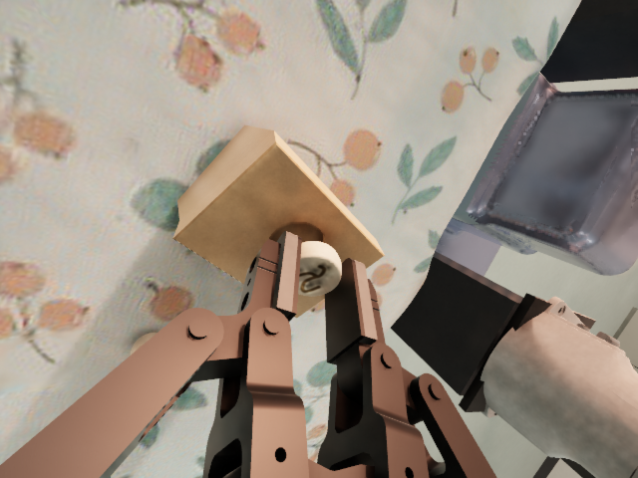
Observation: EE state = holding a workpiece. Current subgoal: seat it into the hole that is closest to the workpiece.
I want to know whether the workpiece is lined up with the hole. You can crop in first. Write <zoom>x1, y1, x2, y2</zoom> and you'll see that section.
<zoom>220, 170, 370, 320</zoom>
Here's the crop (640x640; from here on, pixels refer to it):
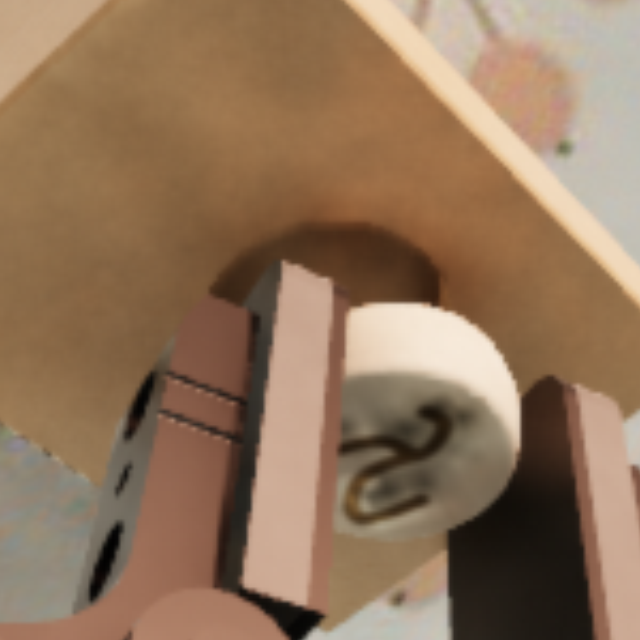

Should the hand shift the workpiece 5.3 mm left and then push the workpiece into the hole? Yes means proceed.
No. Tilt the workpiece's back end 7 degrees right, pivoting on its leading end. Then make that move, and guide it straight in.

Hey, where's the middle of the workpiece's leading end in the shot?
(393, 390)

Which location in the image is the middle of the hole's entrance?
(327, 327)

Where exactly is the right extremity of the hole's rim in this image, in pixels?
(449, 301)

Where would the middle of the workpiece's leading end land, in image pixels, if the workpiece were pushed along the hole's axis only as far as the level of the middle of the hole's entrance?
(376, 318)

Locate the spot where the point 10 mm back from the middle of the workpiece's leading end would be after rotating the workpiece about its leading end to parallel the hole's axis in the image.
(408, 456)
